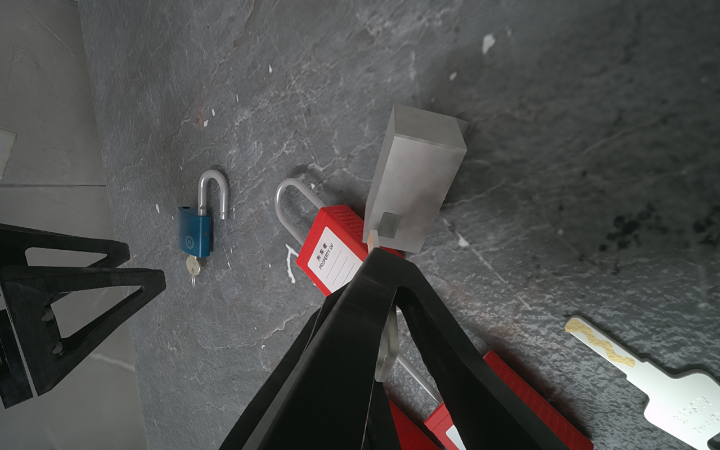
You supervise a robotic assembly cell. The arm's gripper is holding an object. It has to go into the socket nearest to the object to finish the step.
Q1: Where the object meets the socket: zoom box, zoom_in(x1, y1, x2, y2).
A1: zoom_in(330, 190, 430, 290)
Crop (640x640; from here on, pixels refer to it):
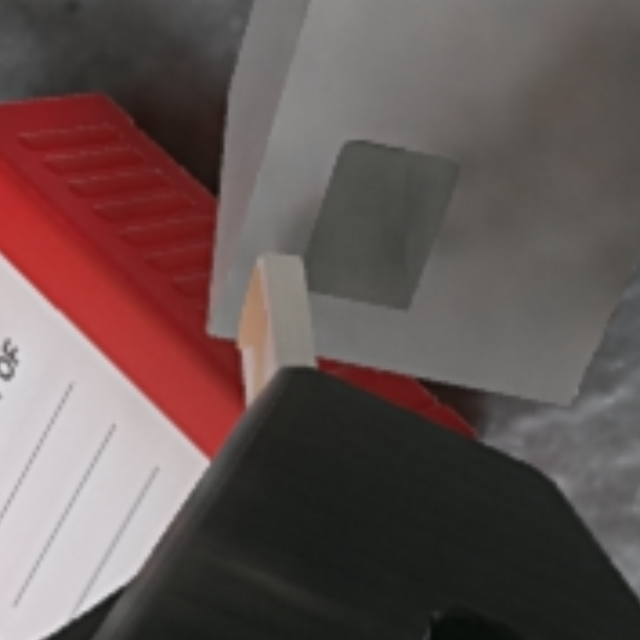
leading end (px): (268, 284)
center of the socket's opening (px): (377, 226)
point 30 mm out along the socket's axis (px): (375, 629)
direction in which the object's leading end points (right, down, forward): [-0.04, -0.63, 0.78]
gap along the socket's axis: 2.8 mm
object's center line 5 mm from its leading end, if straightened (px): (264, 342)

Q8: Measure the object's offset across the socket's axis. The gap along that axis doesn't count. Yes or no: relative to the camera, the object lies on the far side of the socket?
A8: Yes

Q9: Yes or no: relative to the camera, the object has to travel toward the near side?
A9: Yes

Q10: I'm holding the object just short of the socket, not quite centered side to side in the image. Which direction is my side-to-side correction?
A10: Rightward.

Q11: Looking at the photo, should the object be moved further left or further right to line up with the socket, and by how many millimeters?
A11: Further right, 6.2 mm

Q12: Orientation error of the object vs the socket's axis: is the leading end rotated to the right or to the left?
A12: left

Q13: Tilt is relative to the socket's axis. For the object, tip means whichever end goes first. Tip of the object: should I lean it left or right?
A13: Right.

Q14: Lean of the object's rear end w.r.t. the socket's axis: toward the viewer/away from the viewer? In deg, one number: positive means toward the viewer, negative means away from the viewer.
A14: 1
